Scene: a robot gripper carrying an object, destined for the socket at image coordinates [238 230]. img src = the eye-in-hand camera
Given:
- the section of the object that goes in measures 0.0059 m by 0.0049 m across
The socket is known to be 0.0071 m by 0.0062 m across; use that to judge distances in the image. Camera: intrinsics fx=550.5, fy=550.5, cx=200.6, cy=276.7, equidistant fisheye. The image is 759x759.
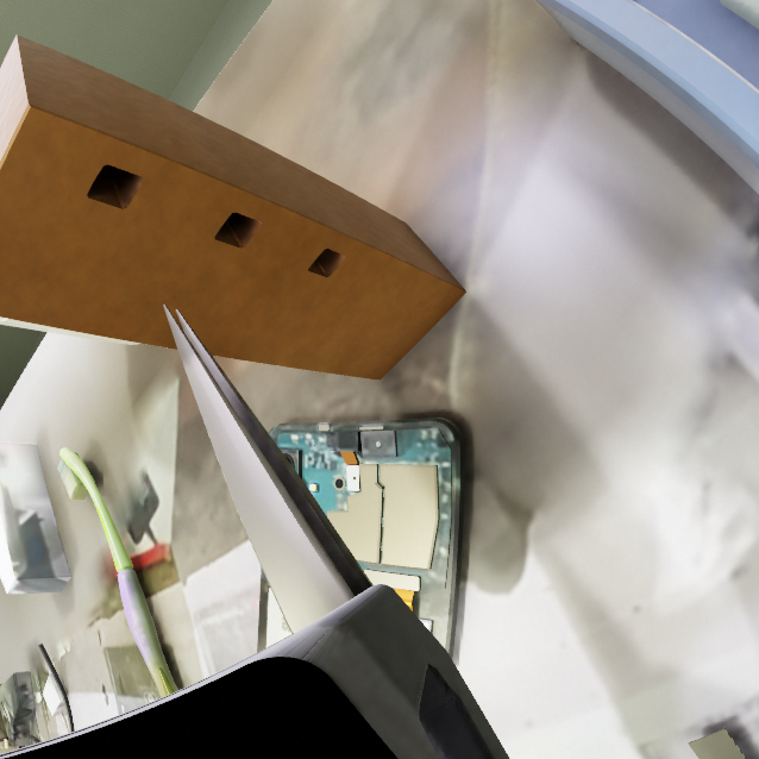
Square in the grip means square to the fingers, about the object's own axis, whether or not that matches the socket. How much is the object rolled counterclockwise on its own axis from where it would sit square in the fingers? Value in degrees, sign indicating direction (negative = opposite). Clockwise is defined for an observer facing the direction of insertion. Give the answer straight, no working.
+7
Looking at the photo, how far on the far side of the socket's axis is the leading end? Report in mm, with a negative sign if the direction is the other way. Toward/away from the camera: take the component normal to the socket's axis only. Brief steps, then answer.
Leading end at (170, 307), socket at (238, 230)
Gap along the axis ≈ 5.0 mm
Pushed straight in, it lands at (162, 287)
Its miss has a component of 16.0 px farther from the camera
Scale that way ≈ 3.96 px/mm
Offset = 16.0 / 3.96 = 4.0 mm
So: +4.0
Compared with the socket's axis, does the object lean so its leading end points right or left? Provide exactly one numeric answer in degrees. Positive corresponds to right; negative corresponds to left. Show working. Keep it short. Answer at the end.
Leading end at (170, 307)
50 mm back along its center line: (312, 573)
If it were straight, that would be at (292, 584)
The difference has a component of 23.5 px right
At about 8.01 px/mm, that's 23.5 / 8.01 = 2.9 mm
Its tail end leans asin(2.9 / 50) = 3° that way, so its leading end points left
So: -3
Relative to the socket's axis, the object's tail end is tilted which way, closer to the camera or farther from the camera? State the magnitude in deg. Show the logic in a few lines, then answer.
If it were straight, the object would be seen about 50° from end-on
It's seen about 48° from end-on
Its tail end leans 50 - 48 = 2° closer to the camera, so its leading end points farther from the camera
So: Closer, 2 deg
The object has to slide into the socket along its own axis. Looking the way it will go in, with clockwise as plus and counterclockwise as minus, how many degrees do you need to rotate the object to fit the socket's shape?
-10°
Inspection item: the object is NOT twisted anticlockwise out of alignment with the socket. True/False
True
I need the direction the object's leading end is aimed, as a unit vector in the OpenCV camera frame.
[-0.38, -0.63, 0.68]
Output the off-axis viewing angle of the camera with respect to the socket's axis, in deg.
46 deg
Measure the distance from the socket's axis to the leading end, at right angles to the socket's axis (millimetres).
16.9 mm
